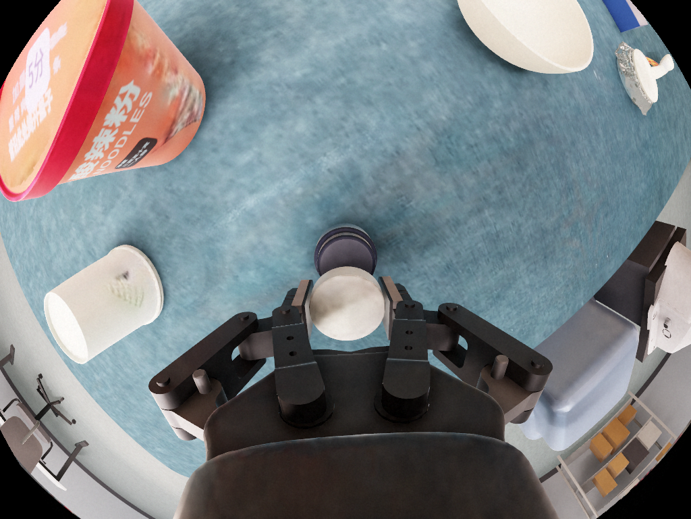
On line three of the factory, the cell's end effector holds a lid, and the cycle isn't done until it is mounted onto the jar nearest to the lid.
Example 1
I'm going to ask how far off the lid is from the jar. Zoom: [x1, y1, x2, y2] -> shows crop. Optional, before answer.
[260, 210, 450, 400]
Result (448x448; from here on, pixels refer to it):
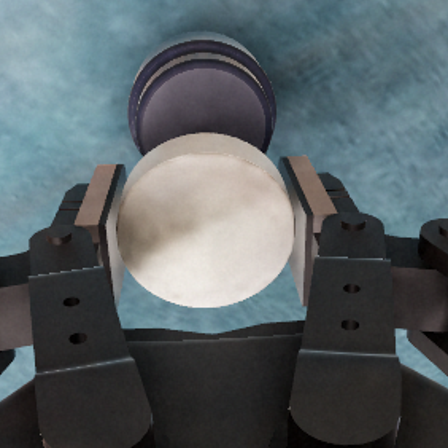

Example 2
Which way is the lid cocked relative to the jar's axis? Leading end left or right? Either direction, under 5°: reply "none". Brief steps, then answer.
Leading end at [204, 210]
10 mm back along its center line: [206, 231]
If it were straight, that would be at [206, 228]
The difference has a component of 0.9 px left
At about 4.47 px/mm, that's 0.9 / 4.47 = 0.2 mm
Its back end leans asin(0.2 / 10) = 1° that way, so its leading end points right
So: none

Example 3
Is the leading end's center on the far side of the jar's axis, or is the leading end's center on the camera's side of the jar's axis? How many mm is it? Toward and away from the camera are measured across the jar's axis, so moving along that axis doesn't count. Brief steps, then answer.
Leading end at [204, 210], jar at [204, 129]
Gap along the axis ≈ 11.1 mm
Pushed straight on, it lands at [202, 192]
Its miss has a component of 62.4 px away from the camera
Scale that way ≈ 3.76 px/mm
Offset = 62.4 / 3.76 = 16.6 mm
So: 16.6 mm to the far side

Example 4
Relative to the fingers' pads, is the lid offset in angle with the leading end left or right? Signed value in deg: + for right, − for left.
0

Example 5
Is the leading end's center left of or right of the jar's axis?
left

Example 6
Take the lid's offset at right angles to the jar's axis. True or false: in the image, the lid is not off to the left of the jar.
False
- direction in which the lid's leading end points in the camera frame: [-0.03, -0.34, 0.94]
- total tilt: 4°
